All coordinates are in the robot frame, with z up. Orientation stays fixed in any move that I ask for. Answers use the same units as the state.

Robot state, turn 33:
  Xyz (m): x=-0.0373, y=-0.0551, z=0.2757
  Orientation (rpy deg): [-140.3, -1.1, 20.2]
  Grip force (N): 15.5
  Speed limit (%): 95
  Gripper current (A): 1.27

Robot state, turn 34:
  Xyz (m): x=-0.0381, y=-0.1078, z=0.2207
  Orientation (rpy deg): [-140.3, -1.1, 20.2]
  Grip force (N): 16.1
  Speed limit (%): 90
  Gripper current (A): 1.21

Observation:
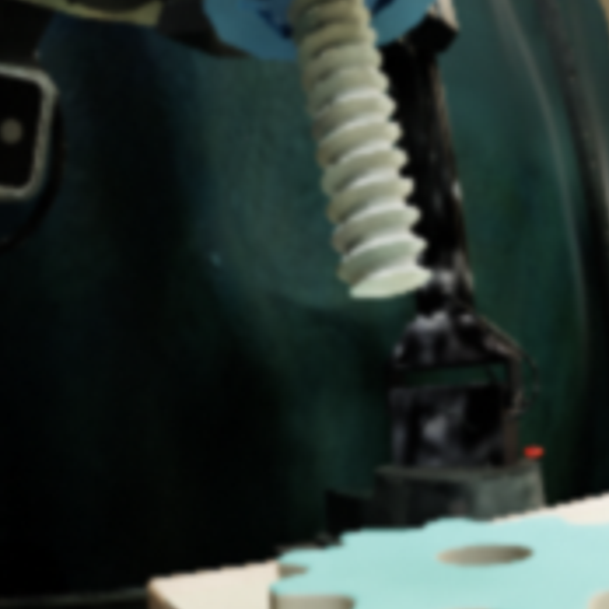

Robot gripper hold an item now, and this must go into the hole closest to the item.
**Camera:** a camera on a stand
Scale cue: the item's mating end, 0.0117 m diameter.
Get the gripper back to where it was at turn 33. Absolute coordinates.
x=-0.0373, y=-0.0551, z=0.2757

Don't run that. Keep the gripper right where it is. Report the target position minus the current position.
x=0.0000, y=0.0000, z=0.0000
